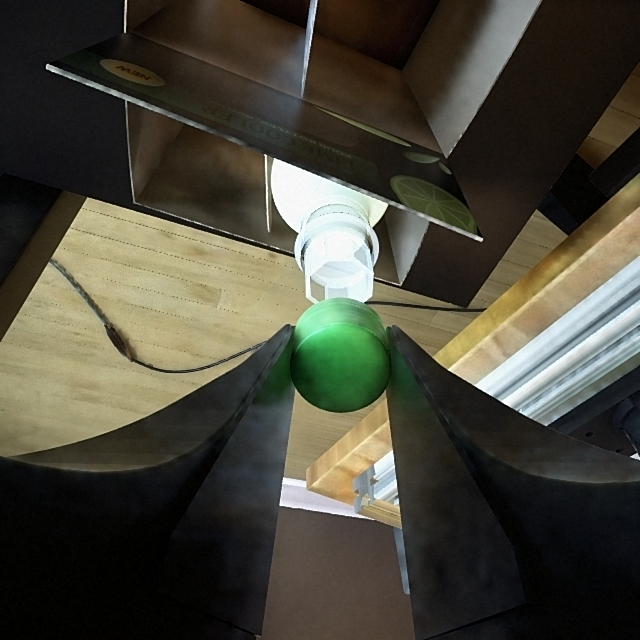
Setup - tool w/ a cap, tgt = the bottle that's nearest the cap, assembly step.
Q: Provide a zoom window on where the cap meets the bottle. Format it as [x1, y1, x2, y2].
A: [220, 190, 470, 440]
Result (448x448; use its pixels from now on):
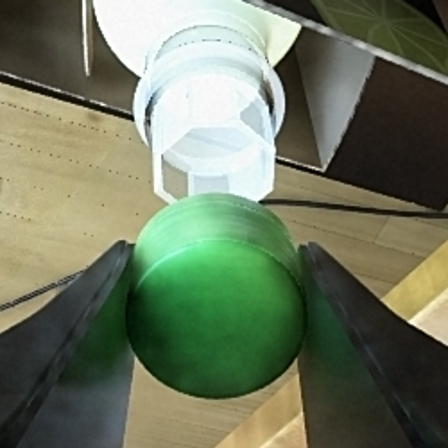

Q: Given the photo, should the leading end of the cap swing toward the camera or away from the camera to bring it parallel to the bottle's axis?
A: toward

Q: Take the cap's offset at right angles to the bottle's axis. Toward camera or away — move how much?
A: 7.9 mm toward the camera.

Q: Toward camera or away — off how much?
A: 7.9 mm away from the camera.

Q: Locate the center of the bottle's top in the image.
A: [213, 171]

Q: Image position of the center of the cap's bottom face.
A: [215, 271]

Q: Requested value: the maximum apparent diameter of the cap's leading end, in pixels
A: 169

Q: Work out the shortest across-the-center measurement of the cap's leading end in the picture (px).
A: 152

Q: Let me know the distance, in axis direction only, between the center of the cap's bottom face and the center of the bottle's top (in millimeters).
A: 14.9

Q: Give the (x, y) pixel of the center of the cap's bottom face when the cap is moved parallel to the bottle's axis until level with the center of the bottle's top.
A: [211, 210]

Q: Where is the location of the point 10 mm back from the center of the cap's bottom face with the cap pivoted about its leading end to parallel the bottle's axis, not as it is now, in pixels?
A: [217, 318]

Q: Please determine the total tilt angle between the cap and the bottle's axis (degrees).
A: 17
